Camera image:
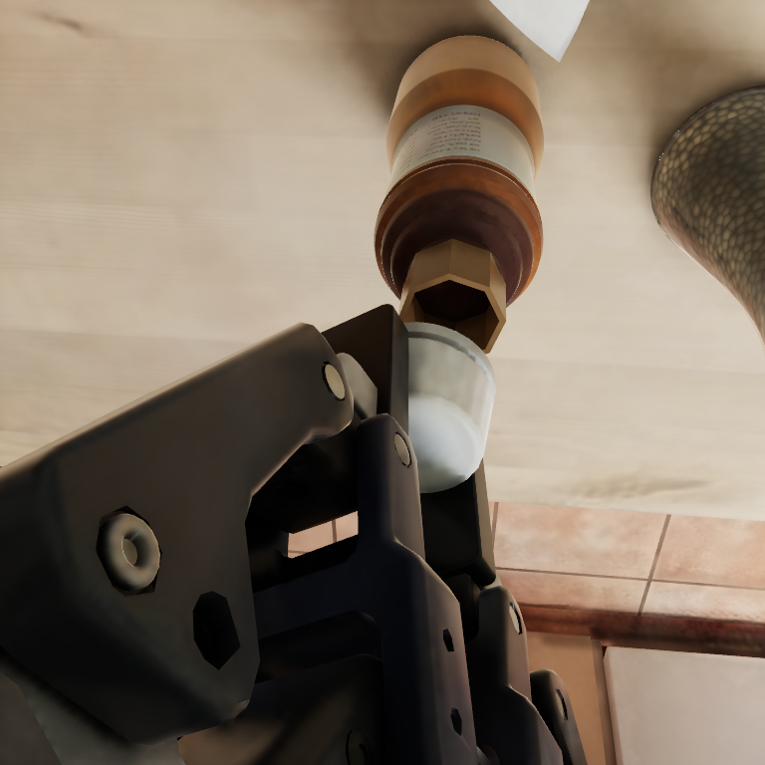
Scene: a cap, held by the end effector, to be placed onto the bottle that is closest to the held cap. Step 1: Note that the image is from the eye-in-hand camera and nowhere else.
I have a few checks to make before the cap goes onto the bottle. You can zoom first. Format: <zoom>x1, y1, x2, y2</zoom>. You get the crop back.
<zoom>320, 220, 630, 530</zoom>
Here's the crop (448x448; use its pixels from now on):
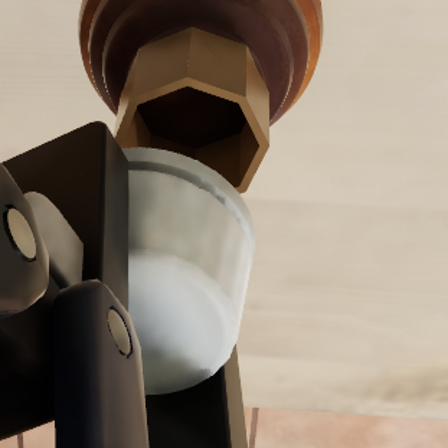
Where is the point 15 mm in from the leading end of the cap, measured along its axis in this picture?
(133, 304)
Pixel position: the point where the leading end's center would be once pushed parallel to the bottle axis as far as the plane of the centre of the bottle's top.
(159, 145)
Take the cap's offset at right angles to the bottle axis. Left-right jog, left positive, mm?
-4.7 mm
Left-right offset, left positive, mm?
4.7 mm
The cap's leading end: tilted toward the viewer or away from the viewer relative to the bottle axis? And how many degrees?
toward, 3°
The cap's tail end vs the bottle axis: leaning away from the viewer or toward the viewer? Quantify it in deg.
away, 3°
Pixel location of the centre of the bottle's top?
(189, 146)
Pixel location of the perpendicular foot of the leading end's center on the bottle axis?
(181, 232)
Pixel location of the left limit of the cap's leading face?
(44, 216)
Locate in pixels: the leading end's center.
(148, 231)
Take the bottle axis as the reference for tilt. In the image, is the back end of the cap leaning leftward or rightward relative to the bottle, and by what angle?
Leftward, 3°
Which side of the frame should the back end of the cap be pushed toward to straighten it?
Right
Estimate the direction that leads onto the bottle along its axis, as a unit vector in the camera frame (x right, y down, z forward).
[0.12, -0.61, 0.79]
